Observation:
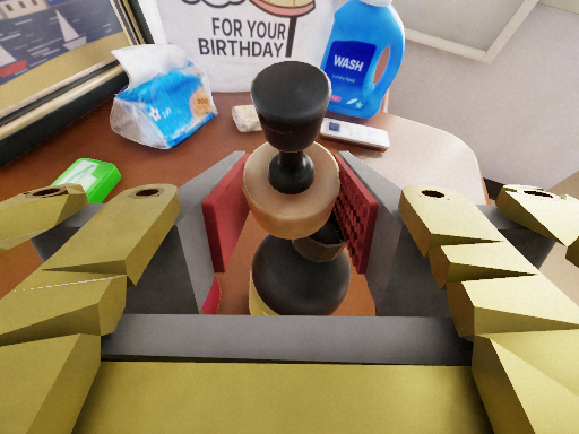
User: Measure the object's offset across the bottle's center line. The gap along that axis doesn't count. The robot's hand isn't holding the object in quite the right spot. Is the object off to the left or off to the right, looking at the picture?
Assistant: It's off to the left.

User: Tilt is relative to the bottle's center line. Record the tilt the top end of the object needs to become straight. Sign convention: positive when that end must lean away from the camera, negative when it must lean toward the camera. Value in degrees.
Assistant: 14°

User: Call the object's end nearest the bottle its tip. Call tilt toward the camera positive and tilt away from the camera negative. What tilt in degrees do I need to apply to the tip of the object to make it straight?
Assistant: +14°

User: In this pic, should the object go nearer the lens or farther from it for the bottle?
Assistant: Farther

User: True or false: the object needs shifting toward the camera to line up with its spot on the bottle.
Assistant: False

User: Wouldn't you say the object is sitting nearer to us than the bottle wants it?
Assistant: Yes

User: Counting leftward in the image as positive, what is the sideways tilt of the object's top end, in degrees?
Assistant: 5°

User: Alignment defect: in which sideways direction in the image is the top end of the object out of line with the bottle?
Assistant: Left

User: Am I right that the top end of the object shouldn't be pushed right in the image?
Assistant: No
